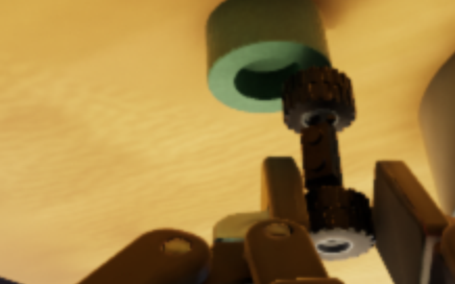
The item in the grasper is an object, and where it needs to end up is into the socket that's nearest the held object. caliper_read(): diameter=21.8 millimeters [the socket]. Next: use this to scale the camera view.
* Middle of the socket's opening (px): (270, 80)
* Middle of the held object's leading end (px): (316, 86)
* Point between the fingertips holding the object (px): (331, 194)
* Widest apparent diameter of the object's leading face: 71 px
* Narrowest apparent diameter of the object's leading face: 41 px
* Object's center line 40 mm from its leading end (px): (330, 213)
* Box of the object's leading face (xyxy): [280, 64, 351, 106]
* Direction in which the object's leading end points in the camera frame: [-0.01, -0.77, 0.64]
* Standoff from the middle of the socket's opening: 4.4 mm
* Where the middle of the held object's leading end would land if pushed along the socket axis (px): (314, 74)
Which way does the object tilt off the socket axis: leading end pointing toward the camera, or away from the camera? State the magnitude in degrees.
Away, 2°
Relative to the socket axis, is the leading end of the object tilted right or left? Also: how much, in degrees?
Right, 3°
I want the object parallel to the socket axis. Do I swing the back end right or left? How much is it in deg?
Right, 3°
